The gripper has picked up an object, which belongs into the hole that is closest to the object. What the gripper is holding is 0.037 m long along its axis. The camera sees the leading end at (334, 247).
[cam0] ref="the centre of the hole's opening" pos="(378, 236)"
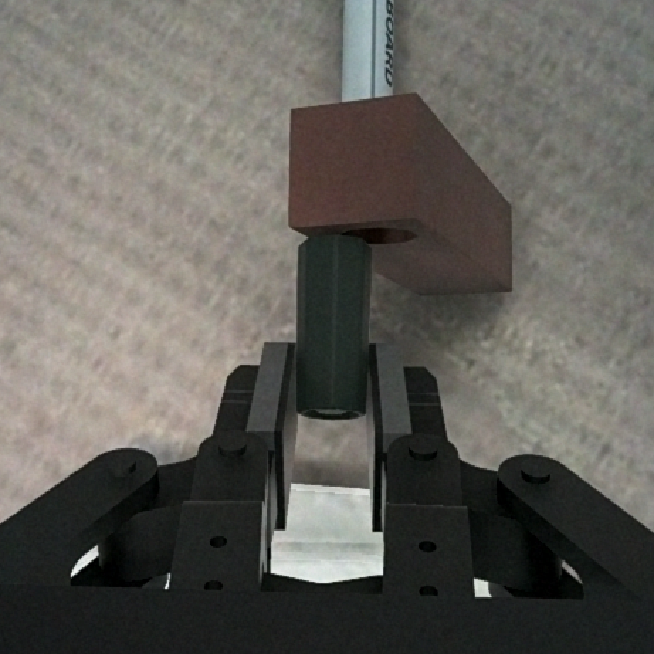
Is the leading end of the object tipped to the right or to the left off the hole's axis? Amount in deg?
0°
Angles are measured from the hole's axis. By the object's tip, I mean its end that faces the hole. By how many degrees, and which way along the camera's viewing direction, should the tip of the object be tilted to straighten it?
9° toward the camera
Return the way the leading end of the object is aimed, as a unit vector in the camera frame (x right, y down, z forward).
[0.03, -0.95, 0.30]
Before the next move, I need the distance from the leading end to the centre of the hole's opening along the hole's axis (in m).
0.0025 m
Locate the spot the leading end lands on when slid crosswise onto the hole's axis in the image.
(378, 247)
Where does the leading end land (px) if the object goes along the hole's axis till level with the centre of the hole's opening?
(335, 235)
